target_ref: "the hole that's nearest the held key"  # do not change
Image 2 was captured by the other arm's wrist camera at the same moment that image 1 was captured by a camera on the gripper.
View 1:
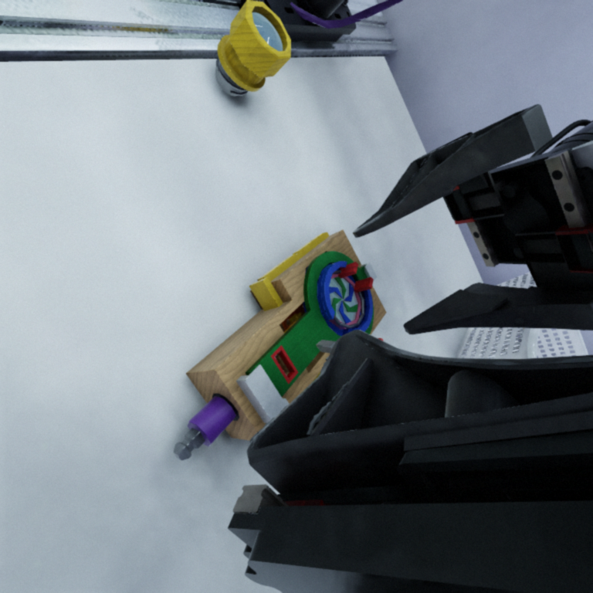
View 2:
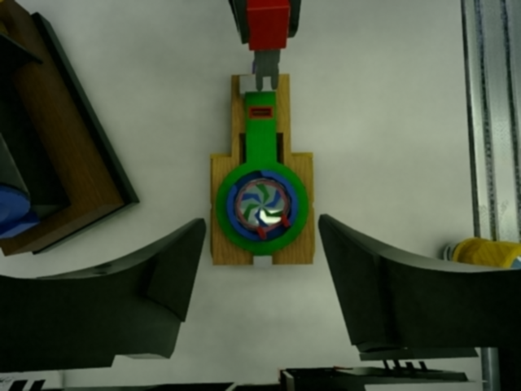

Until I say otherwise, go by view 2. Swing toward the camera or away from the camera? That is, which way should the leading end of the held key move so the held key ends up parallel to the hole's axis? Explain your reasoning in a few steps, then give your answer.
Leading end at [266, 89]
50 mm back along its center line: [267, 6]
If it were straight, that would be at [268, 30]
The difference has a component of 28.3 px away from the camera
At about 1.91 px/mm, that's 28.3 / 1.91 = 14.8 mm
Its tail end leans asin(14.8 / 50) = 17° that way, so its leading end points toward the camera
=> Away
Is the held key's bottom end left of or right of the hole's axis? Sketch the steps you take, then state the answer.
Leading end at [266, 89], hole at [260, 112]
Gap along the axis ≈ 37.2 mm
Pushed straight in, it lands at [266, 112]
Its miss has a component of 5.2 px right
Scale that way ≈ 1.08 px/mm
Offset = 5.2 / 1.08 = 4.8 mm
=> Right
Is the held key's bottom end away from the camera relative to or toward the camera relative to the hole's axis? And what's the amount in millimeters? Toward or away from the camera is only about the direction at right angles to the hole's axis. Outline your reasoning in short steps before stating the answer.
View 2: leading end at [266, 89], hole at [260, 112]
View 1: leading end at [322, 352], hole at [284, 364]
Let g be the gap along the axis, d the offset away from view 2's camera, and s the offset to the right in view 2
s ≈ 4.8 mm
In view 2 it looks 15.5 mm out along the axis: 0.43 g + 0.9 d - 0.03 s = 15.5
In view 1 it looks 22.6 mm out along the axis: 0.65 g - 0.64 d - 0.4 s = 22.6
Solving: g = 37.3 mm, d = -0.4 mm
=> Toward, 0.4 mm
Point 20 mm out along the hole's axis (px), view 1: [306, 362]
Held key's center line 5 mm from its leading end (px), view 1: [327, 353]
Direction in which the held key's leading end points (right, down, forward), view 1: [-0.49, 0.05, 0.87]
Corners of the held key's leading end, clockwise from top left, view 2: [256, 88], [276, 87], [276, 90], [257, 91]
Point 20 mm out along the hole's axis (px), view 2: [260, 101]
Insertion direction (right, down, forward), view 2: [0.01, 0.05, 1.00]
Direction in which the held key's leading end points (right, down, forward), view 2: [0.02, 0.34, 0.94]
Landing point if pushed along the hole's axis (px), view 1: [281, 358]
